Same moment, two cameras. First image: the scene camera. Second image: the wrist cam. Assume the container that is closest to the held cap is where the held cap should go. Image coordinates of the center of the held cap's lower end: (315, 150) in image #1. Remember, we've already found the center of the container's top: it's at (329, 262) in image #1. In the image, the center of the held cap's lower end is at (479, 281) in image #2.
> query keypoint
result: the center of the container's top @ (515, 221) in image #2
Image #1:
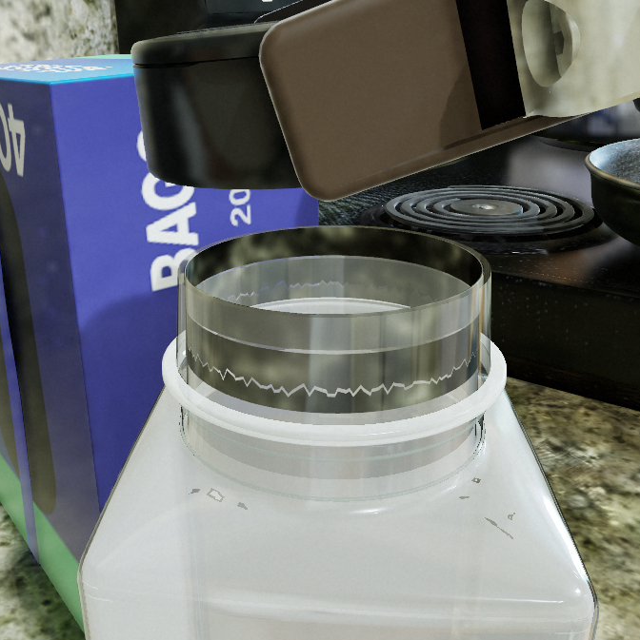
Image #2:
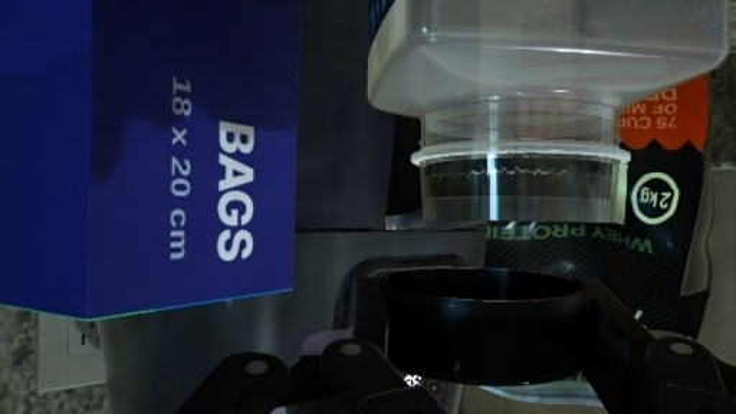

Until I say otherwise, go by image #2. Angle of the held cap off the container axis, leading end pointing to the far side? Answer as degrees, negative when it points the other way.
-4
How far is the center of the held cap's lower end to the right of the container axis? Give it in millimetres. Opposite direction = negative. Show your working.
Leading end at (479, 281), container at (515, 221)
Gap along the axis ≈ 16.3 mm
Pushed straight on, it lands at (480, 220)
Its miss has a component of 35.0 px left
Scale that way ≈ 3.85 px/mm
Offset = 35.0 / 3.85 = 9.1 mm
Answer: -9.1
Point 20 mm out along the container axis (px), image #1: (331, 133)
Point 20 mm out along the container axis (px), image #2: (514, 297)
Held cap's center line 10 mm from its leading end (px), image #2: (479, 319)
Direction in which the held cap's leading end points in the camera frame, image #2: [0.01, -1.00, -0.04]
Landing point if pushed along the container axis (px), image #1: (315, 247)
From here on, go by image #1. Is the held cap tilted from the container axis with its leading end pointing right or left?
Right
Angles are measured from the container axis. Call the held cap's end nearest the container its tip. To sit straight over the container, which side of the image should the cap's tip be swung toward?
Left
